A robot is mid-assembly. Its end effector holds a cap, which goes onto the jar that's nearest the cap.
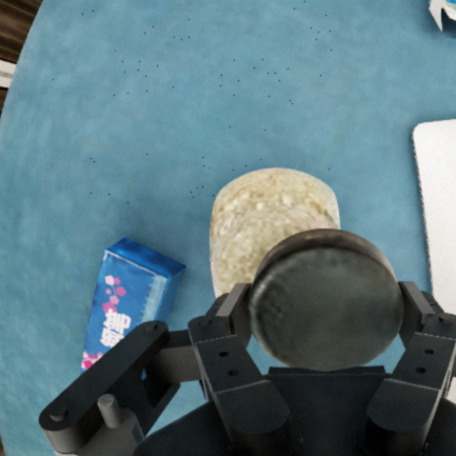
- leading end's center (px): (324, 295)
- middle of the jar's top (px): (274, 278)
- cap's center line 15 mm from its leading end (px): (325, 314)
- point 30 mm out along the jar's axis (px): (272, 303)
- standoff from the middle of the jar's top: 9.8 mm
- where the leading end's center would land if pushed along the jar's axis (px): (322, 287)
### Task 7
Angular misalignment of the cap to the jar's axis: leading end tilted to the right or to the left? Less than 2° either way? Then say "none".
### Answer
right
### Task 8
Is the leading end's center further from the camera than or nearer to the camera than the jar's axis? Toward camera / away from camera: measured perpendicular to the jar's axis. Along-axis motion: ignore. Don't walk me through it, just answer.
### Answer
further
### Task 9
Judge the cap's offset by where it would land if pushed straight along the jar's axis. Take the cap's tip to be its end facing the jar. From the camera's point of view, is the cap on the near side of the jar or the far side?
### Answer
The far side.
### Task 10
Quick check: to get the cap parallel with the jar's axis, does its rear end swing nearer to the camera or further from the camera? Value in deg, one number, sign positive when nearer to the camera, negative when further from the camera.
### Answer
9.4
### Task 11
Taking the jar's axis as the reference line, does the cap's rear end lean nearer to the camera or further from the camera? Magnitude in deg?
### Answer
further, 9.4°
